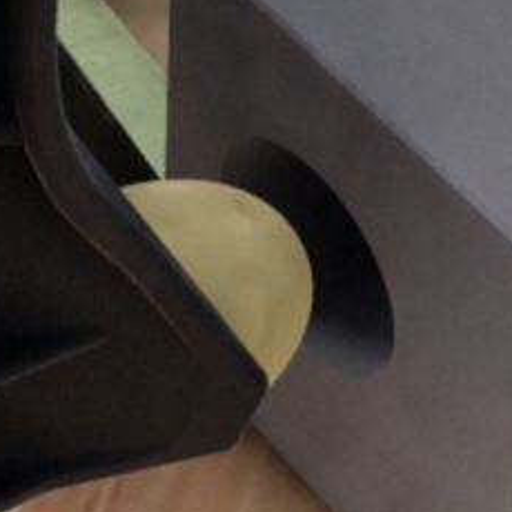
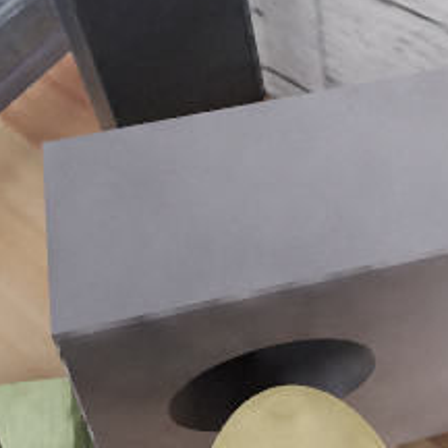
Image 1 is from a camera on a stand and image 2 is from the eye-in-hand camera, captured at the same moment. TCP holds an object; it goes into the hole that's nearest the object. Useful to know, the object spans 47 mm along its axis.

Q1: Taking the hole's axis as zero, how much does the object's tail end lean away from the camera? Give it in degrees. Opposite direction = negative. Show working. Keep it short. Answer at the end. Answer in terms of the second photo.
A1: If it were straight, the object would be seen about 69° from end-on
It's seen about 66° from end-on
Its tail end leans 69 - 66 = 3° toward the camera, so its leading end points away from the camera
So: -3
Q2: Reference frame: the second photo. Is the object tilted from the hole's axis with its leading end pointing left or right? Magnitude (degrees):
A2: 1 degree left
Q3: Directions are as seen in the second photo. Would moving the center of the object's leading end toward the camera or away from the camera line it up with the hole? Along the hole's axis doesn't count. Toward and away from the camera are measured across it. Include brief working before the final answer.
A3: The second photo: leading end at [275, 393], hole at [274, 388]
The first photo: leading end at [290, 244], hole at [304, 258]
Let g be the gap along the axis, d the offset away from the second photo's camera, and s the offset to the right in the second photo
s ≈ 0.0 mm
In the second photo it looks 0.8 mm out along the axis: 0.93 g + 0.37 d = 0.8
In the first photo it looks -2.4 mm across the axis (down is positive): 0.61 d + 0.79 s = -2.4
Solving: g = 2.4 mm, d = -3.9 mm
So: away
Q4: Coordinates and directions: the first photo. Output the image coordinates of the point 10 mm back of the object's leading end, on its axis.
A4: [227, 275]
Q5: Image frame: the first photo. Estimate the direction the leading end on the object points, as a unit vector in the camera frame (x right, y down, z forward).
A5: [0.77, -0.40, 0.49]
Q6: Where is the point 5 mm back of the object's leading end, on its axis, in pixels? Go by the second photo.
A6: [281, 423]
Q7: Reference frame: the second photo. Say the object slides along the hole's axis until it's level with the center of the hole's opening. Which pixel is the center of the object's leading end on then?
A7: [271, 378]
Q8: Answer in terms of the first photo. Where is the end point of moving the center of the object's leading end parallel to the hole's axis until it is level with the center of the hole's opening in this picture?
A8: [305, 236]
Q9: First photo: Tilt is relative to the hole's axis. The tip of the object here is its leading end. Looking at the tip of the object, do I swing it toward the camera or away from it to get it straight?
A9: Toward
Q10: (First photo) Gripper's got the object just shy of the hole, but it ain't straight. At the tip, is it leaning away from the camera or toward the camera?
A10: Away
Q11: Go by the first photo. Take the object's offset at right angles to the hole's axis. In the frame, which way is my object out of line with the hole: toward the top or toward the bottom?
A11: top
